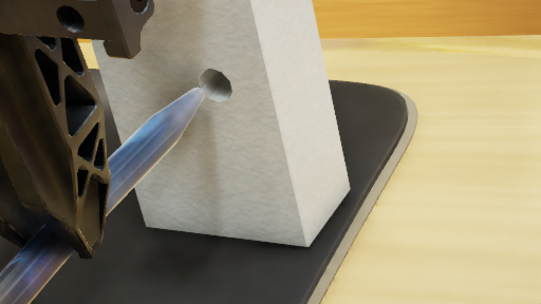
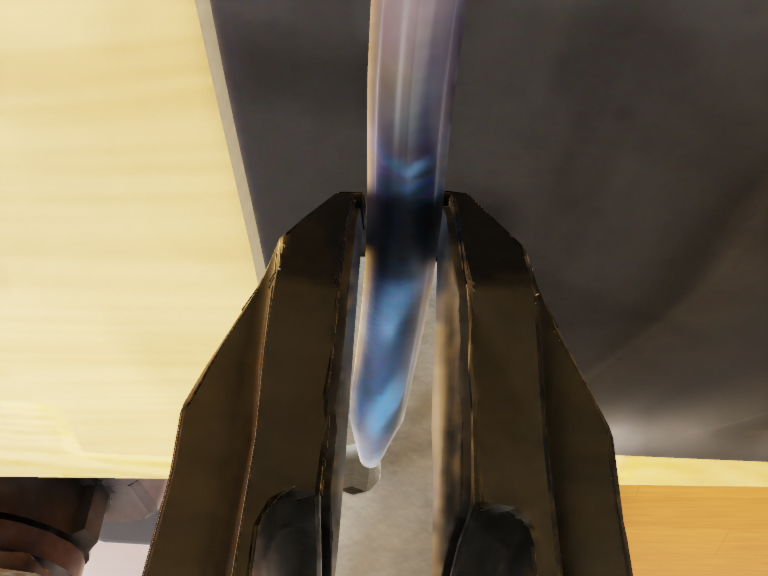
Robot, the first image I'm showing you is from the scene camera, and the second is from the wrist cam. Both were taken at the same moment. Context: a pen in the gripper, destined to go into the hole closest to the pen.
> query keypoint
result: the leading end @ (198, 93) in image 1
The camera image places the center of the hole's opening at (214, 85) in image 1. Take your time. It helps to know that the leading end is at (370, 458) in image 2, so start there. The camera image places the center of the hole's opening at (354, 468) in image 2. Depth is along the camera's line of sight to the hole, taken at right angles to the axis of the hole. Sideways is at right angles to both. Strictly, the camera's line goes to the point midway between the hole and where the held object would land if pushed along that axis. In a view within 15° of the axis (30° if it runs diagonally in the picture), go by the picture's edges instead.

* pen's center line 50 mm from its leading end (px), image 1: (105, 193)
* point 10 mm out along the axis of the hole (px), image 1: (197, 103)
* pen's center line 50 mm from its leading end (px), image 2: (384, 312)
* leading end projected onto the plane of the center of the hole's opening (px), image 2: (369, 468)
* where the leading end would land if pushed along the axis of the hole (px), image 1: (206, 85)

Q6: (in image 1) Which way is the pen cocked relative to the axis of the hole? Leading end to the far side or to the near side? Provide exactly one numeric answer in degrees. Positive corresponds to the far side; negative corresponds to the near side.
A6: +0.3

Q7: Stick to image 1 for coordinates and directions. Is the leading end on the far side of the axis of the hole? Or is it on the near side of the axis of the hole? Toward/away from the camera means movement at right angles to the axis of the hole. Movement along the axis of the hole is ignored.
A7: far side

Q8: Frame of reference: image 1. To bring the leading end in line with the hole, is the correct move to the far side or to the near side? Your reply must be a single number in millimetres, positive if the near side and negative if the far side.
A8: +2.4

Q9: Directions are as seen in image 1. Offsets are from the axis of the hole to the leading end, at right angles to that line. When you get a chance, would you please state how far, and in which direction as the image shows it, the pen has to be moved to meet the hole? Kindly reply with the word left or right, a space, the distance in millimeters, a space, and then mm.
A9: right 1.7 mm
